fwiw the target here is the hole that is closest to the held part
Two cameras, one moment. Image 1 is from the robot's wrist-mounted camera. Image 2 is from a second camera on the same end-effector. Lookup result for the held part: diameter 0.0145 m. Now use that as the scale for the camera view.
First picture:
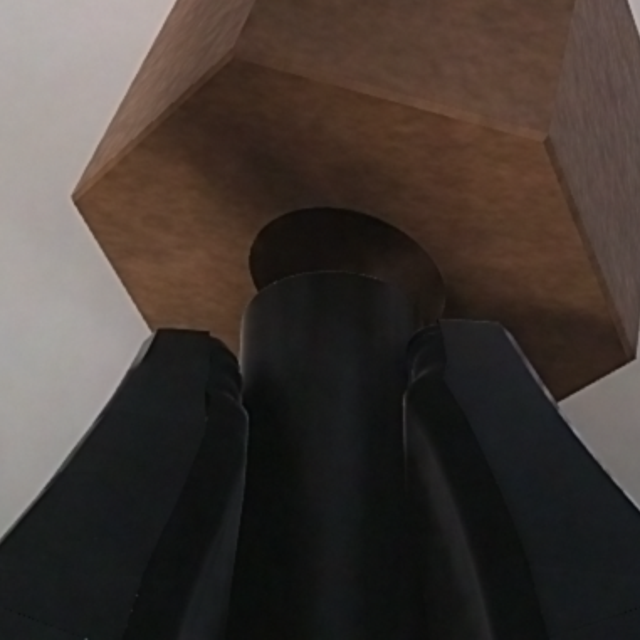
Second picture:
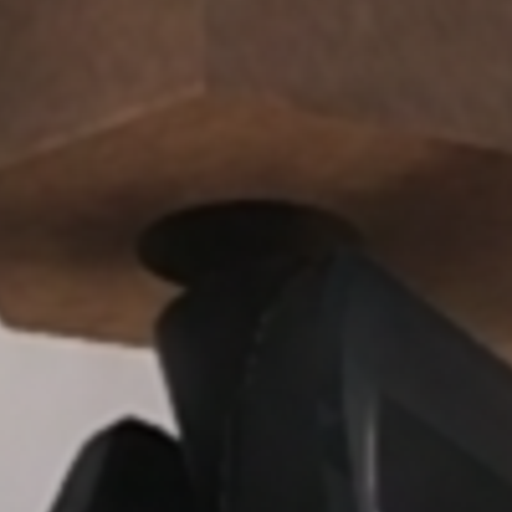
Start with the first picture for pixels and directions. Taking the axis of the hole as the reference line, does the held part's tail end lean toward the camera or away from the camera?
away
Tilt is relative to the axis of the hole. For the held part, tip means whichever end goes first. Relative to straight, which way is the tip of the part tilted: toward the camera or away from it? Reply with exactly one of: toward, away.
toward
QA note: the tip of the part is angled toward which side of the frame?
Left
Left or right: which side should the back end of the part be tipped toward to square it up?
Left
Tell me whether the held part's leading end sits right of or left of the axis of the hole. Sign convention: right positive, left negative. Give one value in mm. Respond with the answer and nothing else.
-0.1
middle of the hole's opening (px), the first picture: (345, 281)
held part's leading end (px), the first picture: (332, 321)
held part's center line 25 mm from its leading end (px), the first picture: (328, 631)
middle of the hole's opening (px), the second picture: (251, 249)
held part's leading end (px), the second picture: (250, 308)
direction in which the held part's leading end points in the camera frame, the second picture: [-0.30, -0.82, 0.49]
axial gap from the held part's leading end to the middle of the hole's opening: 4.6 mm
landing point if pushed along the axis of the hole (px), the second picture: (249, 249)
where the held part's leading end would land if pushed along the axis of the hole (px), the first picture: (345, 280)
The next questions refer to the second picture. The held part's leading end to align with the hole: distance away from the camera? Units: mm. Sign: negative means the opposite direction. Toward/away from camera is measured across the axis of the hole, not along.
0.0
